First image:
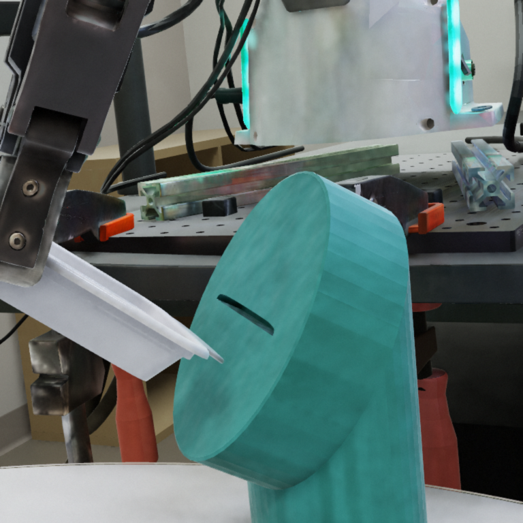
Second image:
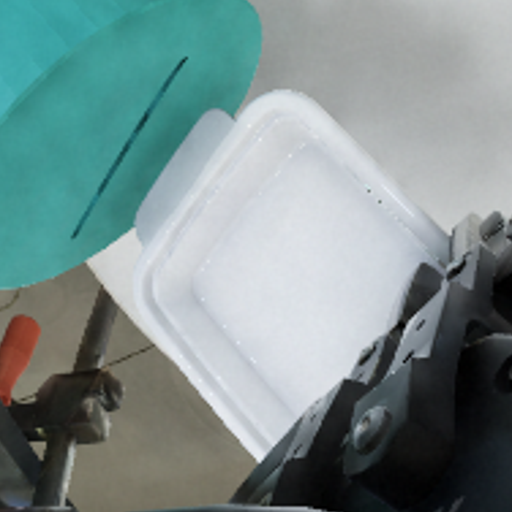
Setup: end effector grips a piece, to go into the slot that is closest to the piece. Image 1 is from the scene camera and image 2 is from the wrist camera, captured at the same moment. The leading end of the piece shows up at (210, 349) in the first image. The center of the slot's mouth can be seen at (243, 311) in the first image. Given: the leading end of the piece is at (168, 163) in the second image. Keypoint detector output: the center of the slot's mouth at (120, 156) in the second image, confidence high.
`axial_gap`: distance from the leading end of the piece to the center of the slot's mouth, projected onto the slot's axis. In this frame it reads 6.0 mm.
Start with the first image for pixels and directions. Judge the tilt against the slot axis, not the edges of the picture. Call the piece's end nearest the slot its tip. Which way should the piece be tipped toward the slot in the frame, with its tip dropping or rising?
rising
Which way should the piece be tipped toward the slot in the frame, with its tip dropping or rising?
rising
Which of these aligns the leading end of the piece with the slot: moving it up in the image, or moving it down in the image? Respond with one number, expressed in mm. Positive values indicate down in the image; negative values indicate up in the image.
-18.9
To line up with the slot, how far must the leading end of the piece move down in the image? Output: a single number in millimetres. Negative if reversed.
-18.9
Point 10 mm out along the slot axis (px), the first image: (221, 301)
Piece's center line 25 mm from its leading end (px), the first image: (157, 317)
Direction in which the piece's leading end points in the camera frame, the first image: [0.79, 0.52, 0.32]
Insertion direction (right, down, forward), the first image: [0.86, 0.39, 0.33]
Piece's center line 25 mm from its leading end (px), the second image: (213, 218)
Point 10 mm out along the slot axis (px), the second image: (141, 179)
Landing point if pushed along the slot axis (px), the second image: (156, 151)
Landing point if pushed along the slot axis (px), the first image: (223, 354)
